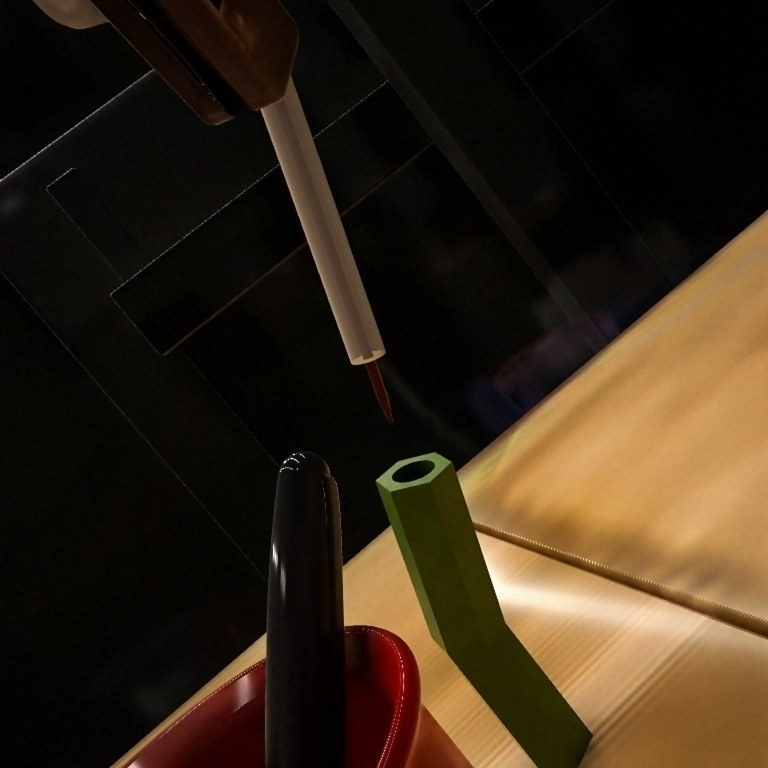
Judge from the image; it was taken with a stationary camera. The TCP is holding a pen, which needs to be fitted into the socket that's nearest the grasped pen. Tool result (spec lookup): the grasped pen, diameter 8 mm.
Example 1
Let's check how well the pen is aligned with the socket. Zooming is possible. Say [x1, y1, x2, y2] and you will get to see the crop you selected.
[300, 250, 570, 520]
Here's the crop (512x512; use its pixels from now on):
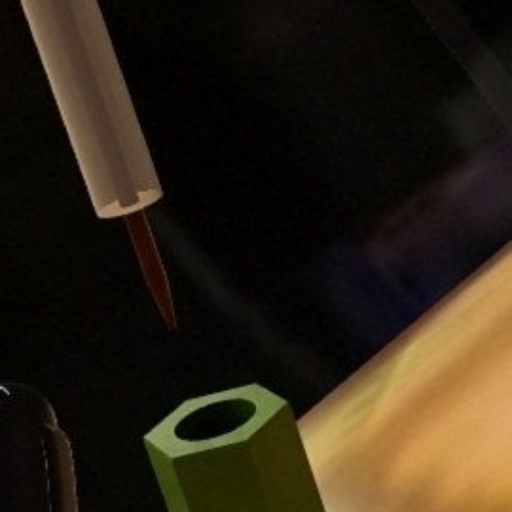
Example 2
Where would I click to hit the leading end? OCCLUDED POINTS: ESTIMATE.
(173, 328)
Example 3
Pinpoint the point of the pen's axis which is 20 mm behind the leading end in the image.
(118, 171)
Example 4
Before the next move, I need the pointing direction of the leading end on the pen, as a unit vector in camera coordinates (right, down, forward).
[0.31, 0.91, 0.28]
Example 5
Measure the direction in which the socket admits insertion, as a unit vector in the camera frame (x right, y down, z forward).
[0.31, 0.90, 0.29]
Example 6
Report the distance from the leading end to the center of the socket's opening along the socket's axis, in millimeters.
14.1
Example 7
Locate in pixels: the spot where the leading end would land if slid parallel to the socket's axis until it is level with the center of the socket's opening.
(209, 432)
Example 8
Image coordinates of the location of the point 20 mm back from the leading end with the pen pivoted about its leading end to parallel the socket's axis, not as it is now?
(119, 172)
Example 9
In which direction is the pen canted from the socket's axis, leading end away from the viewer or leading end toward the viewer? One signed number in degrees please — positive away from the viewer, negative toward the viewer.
-1
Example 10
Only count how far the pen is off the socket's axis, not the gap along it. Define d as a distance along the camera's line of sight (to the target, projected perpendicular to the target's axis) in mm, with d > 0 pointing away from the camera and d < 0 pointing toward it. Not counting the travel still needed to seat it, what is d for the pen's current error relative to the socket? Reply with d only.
-3.2
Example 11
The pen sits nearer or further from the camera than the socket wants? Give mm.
Nearer, 3.2 mm.
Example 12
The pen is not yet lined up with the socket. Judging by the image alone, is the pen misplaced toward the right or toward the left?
Toward the left
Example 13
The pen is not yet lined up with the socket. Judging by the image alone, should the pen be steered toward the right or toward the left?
Toward the right
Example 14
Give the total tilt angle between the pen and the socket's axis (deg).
1
